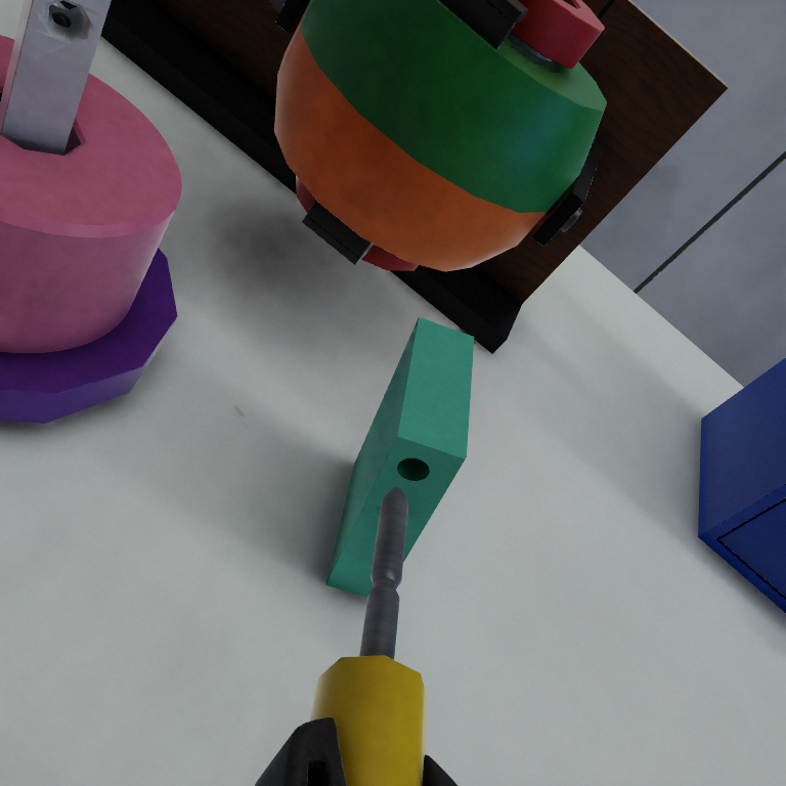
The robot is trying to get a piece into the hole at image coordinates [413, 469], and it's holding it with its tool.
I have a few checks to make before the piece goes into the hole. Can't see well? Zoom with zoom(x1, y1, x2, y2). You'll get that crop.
zoom(220, 230, 570, 580)
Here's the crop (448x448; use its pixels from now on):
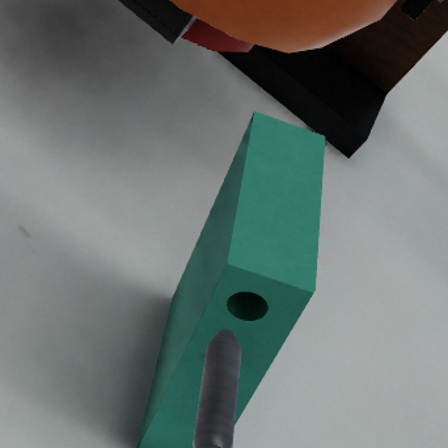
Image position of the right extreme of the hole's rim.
(268, 309)
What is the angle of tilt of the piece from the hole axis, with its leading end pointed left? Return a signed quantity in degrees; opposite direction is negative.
2
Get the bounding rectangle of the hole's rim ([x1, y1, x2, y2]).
[226, 291, 268, 320]
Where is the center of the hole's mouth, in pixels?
(247, 306)
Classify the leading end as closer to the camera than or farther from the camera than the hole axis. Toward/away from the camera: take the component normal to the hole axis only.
closer
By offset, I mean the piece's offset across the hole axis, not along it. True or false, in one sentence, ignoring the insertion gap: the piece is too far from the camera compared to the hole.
False, it is not too far from the camera.
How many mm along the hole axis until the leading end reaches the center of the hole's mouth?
17 mm
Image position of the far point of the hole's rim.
(245, 320)
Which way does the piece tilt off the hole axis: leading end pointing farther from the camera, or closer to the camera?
farther
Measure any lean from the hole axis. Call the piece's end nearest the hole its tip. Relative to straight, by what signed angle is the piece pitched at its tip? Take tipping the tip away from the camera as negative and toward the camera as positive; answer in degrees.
-6°
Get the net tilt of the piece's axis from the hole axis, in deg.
7
